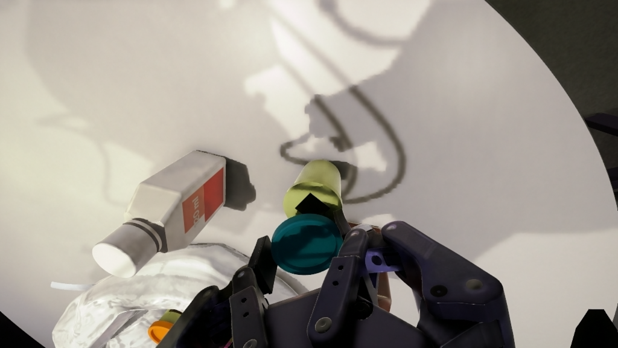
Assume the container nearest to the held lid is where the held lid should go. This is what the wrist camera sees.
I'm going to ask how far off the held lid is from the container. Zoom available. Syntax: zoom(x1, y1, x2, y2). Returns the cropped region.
zoom(230, 150, 360, 280)
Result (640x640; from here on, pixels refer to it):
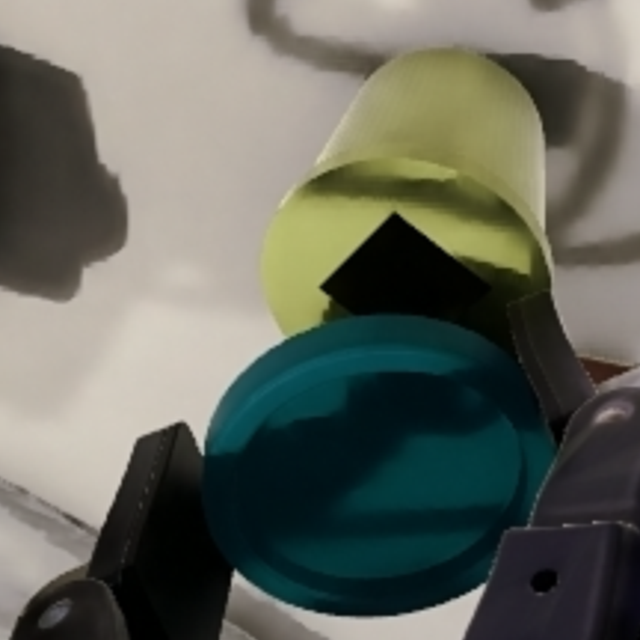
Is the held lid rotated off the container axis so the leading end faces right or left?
left
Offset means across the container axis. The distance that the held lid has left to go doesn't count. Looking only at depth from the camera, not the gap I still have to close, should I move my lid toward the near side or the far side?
Toward the near side.
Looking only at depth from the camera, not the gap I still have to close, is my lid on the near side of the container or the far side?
It's on the far side.
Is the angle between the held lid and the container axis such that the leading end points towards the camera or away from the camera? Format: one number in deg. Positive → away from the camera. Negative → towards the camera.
4
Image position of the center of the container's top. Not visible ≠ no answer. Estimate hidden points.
(403, 287)
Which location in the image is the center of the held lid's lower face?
(377, 456)
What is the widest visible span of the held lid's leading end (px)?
345 px
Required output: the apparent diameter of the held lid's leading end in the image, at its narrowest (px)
264 px
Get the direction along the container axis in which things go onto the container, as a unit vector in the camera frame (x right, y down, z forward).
[0.17, -0.45, 0.88]
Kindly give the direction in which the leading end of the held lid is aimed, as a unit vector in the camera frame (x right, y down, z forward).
[-0.10, -0.45, 0.89]
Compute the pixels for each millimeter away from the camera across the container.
5.3
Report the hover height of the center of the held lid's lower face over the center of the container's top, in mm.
20 mm
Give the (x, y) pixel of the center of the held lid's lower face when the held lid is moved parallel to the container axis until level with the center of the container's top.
(399, 369)
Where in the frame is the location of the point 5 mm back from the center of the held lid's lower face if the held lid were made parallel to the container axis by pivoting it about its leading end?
(371, 481)
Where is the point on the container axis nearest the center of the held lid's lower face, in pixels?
(381, 370)
